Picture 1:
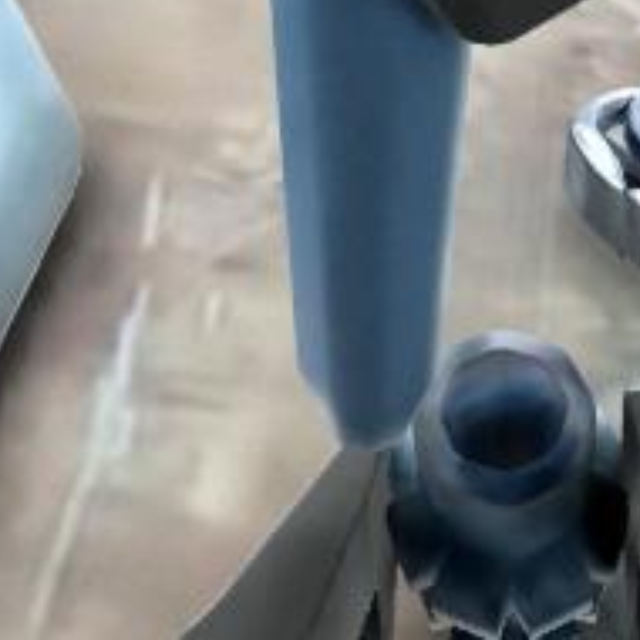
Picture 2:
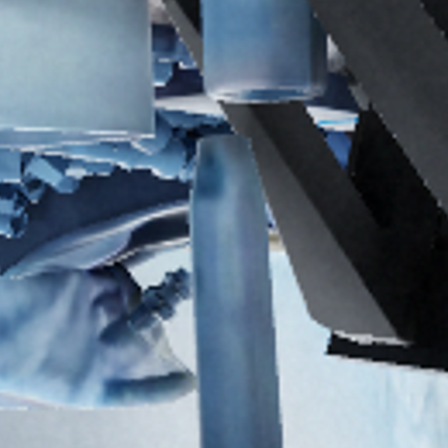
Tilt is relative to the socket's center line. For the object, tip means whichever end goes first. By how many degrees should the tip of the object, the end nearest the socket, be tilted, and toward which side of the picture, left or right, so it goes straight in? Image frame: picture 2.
1.9° to the right
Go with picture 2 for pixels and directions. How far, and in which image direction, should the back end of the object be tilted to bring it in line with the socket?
1.9° to the left
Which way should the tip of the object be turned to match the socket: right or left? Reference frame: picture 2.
Right
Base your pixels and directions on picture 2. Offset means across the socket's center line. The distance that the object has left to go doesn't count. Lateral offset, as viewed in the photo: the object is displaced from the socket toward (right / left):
Left
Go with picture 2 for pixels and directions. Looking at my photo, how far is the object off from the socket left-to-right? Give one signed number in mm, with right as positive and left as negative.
-5.7 mm
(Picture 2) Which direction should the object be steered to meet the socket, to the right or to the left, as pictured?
It should be steered to the right.
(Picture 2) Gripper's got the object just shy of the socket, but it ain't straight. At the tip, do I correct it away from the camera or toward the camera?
Toward
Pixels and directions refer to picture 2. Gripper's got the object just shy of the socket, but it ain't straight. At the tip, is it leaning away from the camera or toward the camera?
Away
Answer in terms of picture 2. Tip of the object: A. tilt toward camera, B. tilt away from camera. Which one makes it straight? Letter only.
A
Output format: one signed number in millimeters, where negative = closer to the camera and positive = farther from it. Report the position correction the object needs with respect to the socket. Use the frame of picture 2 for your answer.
-9.0
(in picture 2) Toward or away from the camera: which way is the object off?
Away from the camera
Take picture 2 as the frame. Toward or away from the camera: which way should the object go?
Toward the camera
